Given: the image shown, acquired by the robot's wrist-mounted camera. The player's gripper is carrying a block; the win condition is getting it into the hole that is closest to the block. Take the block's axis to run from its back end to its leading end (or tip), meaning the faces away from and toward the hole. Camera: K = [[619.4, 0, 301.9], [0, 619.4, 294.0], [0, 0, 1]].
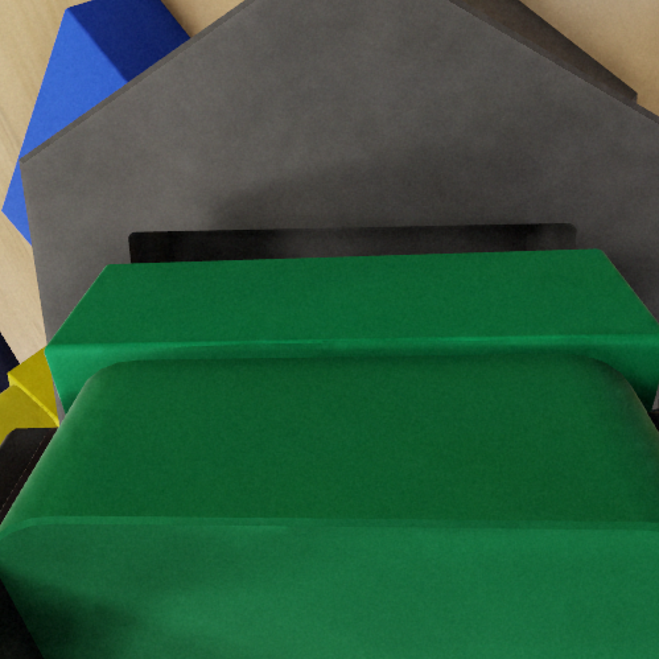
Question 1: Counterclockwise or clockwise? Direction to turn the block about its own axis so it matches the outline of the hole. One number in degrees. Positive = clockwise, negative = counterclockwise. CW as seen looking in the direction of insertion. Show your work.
Across its leading end, its midline runs from (128, 360) to (585, 353)
Matched to the hole, that would run from (126, 355) to (584, 357)
So it's rolled about 1° counterclockwise
Answer: 1

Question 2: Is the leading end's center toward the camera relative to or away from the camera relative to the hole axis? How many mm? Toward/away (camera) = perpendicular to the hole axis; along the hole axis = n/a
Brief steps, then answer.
Leading end at (348, 356), hole at (348, 336)
Gap along the axis ≈ 9.6 mm
Pushed straight in, it lands at (347, 333)
Its miss has a component of 2.4 px toward the camera
Scale that way ≈ 6.15 px/mm
Offset = 2.4 / 6.15 = 0.4 mm
Answer: Toward, 0.4 mm

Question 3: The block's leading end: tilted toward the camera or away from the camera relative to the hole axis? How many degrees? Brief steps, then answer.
Leading end at (348, 356)
30 mm back along its center line: (345, 539)
If it were straight, that would be at (351, 477)
The difference has a component of 68.2 px away from the camera
At about 9.18 px/mm, that's 68.2 / 9.18 = 7.4 mm
Its back end leans asin(7.4 / 30) = 14° that way, so its leading end points toward the camera
Answer: Toward, 14°
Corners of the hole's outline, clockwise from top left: (127, 232), (577, 222), (558, 434), (149, 433)
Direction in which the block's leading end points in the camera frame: [0.07, -0.50, 0.86]
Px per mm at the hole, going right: 6.5
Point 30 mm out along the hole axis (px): (350, 431)
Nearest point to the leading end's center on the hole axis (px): (348, 359)
